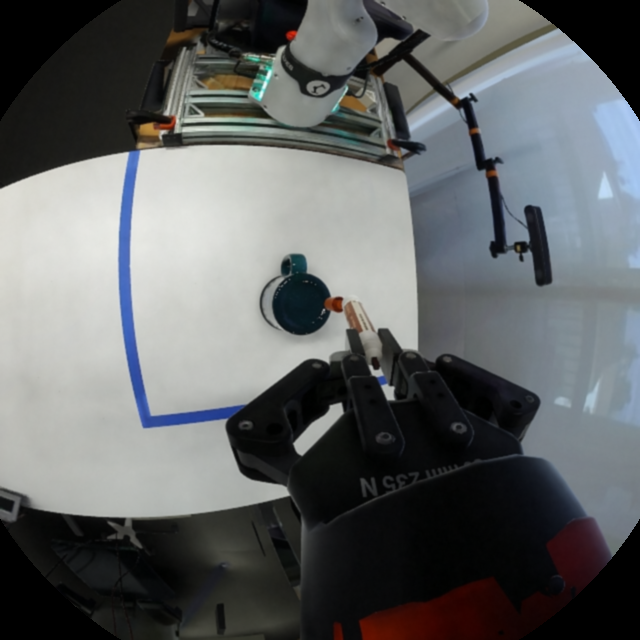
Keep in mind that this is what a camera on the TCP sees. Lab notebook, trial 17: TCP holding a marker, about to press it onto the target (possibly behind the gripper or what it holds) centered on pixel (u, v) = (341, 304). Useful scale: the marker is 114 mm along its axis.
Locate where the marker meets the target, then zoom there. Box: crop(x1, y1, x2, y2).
crop(310, 250, 410, 350)
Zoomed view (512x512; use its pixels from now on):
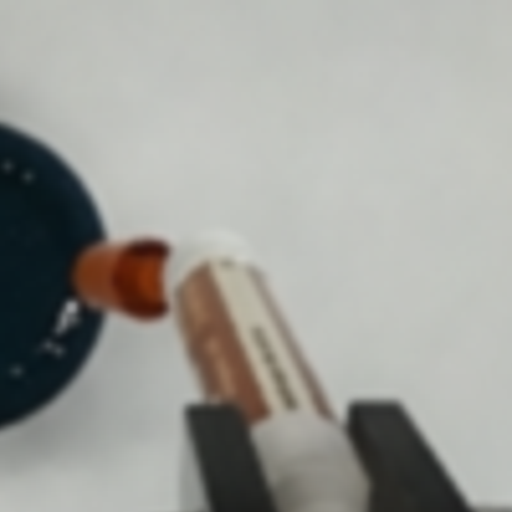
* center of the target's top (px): [161, 280]
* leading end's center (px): [210, 275]
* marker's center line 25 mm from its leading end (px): [230, 321]
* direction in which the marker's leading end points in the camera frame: [-0.02, -0.37, 0.93]
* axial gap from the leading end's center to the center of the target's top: 34 mm
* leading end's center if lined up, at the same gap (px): [246, 286]
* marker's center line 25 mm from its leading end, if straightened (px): [285, 279]
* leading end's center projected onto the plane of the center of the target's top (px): [128, 270]
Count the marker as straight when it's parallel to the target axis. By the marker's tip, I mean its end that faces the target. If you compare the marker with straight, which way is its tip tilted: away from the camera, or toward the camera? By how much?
Away from the camera, 21.4 degrees
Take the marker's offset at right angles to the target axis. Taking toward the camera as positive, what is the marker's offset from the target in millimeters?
8 mm
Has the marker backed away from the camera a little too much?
No
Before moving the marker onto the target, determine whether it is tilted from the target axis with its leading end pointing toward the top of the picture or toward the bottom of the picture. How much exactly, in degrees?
17.8° up
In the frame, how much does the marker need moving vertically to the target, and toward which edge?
2 mm, toward the bottom edge
